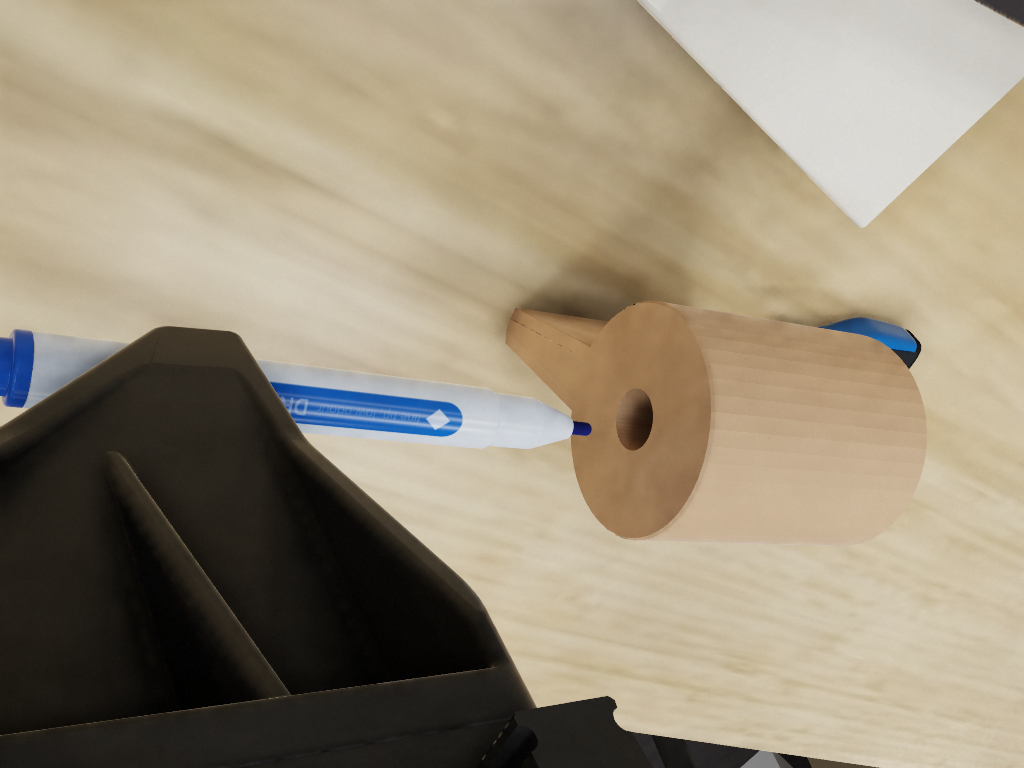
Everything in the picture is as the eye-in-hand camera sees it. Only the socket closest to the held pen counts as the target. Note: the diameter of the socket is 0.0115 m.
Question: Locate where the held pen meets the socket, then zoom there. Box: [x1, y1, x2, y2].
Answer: [380, 220, 760, 600]
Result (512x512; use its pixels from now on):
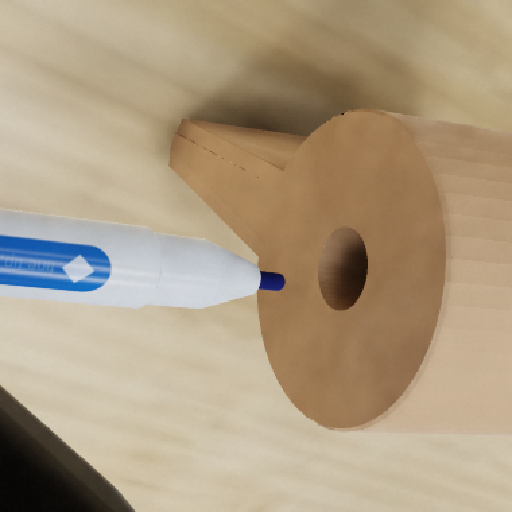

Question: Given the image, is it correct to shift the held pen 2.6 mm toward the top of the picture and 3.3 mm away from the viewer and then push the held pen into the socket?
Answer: Not yet. Tilt the held pen's back end 4° away from the viewer, pivoting on its leading end. Then make that move, and slide it straight in.

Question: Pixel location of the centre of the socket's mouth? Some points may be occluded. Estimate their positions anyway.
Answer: [342, 268]

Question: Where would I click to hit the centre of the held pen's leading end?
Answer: [282, 282]

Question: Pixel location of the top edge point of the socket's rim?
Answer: [346, 226]

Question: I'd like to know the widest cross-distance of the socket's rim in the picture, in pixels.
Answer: 84

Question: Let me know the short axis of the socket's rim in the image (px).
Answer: 49

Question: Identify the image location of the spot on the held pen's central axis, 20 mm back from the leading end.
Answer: [154, 268]

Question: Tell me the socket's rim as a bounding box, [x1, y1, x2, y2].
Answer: [318, 226, 367, 310]

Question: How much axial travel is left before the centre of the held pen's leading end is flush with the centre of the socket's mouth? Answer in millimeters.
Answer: 11.7 mm

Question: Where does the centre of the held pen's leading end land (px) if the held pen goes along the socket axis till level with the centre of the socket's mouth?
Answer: [354, 288]

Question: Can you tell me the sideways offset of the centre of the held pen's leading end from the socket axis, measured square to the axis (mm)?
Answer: 4.2
